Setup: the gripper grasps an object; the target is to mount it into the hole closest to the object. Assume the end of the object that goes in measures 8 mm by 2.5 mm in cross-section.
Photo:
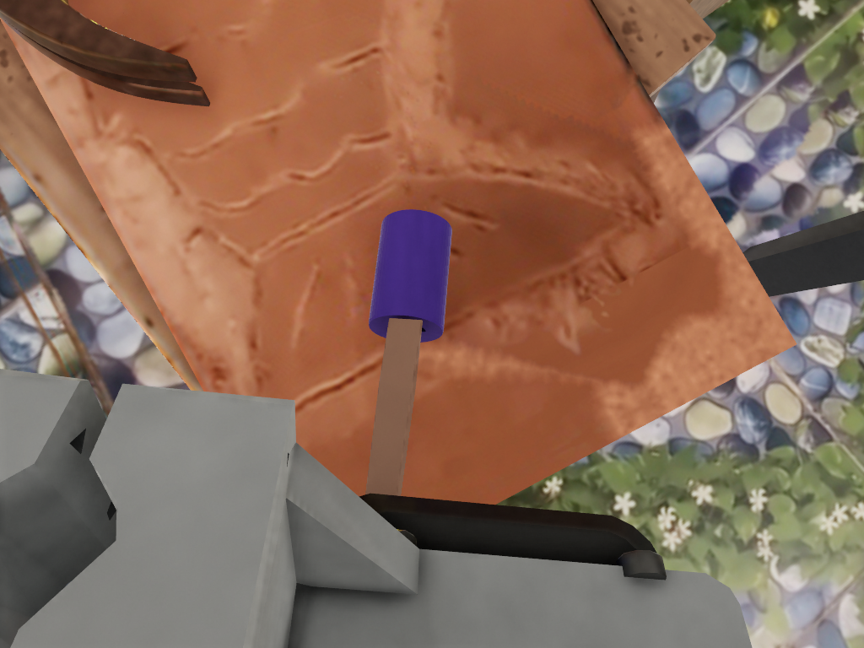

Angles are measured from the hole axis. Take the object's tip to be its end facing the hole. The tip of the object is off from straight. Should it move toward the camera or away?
away
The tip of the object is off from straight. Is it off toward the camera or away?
toward
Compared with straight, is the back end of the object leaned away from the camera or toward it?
Away from the camera
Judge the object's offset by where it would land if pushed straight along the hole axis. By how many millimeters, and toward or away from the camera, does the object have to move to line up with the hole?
8.3 mm away from the camera.
